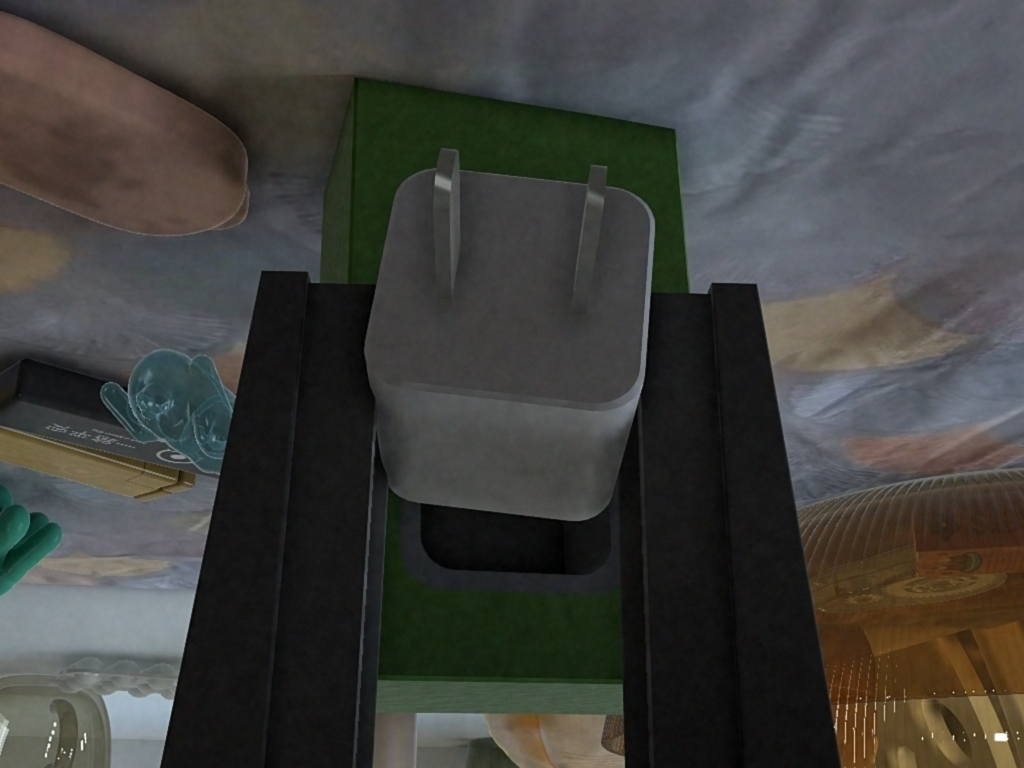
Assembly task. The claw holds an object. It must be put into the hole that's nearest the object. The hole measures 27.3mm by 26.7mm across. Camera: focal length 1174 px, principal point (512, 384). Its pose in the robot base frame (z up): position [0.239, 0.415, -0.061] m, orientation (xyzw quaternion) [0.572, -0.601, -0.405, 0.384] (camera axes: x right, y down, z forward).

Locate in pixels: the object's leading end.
(506, 412)
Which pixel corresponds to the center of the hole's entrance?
(516, 478)
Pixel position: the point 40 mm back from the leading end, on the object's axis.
(519, 205)
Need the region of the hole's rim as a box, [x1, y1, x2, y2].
[420, 381, 612, 576]
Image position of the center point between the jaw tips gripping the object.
(507, 343)
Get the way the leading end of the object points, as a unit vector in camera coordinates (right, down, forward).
[-0.03, 0.48, 0.88]
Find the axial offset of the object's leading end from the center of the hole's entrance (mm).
25.9 mm
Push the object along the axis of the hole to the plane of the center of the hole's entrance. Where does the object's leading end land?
(455, 476)
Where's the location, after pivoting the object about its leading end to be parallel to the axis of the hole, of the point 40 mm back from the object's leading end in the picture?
(630, 257)
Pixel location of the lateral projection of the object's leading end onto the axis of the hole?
(576, 415)
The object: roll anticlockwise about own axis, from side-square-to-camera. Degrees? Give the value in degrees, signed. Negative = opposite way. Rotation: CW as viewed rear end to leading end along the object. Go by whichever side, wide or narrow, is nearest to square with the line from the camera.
-3
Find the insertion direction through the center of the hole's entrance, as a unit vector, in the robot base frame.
[-0.95, 0.32, 0.00]
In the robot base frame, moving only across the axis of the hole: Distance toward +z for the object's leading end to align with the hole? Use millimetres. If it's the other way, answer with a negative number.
-0.5
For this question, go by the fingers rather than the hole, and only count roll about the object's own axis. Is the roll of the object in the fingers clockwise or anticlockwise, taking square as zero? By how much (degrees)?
clockwise, 6°
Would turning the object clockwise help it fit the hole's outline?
No.
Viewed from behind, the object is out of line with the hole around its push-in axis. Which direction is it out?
Clockwise
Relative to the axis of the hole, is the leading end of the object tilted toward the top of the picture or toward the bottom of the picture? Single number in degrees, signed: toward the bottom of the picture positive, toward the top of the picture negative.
6
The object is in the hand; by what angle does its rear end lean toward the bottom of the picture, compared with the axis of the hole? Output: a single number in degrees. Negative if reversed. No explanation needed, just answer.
-6
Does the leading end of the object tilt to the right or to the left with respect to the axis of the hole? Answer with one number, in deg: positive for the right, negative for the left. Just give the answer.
14
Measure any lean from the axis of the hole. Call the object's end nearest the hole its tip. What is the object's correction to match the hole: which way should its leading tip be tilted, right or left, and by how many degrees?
Left, 14 degrees
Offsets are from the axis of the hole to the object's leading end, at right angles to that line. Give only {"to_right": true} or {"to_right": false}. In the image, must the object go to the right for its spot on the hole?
{"to_right": true}
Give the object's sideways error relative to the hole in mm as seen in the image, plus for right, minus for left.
-8.8 mm
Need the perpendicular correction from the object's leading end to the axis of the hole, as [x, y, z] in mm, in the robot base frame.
[-2.9, -8.3, -0.5]
